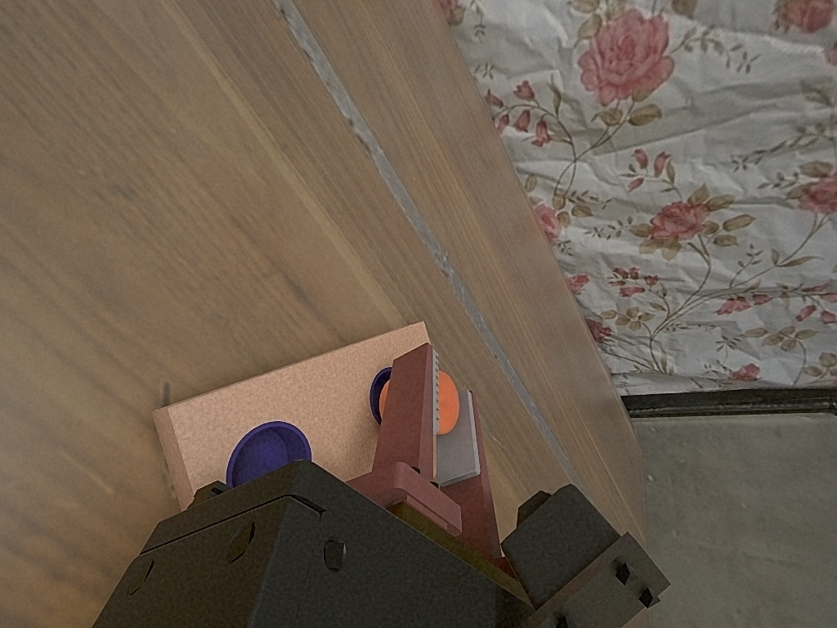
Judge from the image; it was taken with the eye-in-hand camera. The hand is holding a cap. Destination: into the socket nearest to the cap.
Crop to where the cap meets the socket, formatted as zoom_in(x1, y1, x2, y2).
zoom_in(290, 350, 450, 510)
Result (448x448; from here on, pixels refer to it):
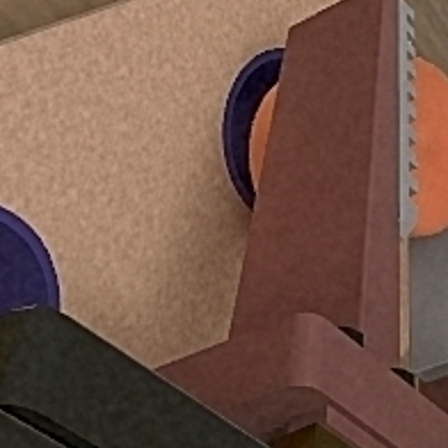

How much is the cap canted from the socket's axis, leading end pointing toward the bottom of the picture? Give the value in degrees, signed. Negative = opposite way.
1

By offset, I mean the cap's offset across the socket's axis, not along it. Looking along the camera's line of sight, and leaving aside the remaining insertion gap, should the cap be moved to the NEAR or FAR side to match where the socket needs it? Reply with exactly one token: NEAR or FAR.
FAR

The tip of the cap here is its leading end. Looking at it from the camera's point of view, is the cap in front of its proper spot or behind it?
front

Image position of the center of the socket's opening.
(288, 135)

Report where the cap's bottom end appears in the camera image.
(308, 156)

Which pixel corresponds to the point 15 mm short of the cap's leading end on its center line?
(377, 148)

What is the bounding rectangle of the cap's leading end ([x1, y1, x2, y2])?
[248, 75, 361, 243]

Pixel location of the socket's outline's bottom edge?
(294, 215)

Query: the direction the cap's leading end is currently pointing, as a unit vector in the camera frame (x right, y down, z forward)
[-0.76, 0.25, 0.60]

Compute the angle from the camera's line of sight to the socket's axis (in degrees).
45

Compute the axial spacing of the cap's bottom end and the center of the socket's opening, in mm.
11

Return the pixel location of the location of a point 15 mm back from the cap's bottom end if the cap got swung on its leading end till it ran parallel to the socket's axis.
(376, 150)

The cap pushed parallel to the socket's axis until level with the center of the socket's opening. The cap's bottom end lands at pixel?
(263, 160)
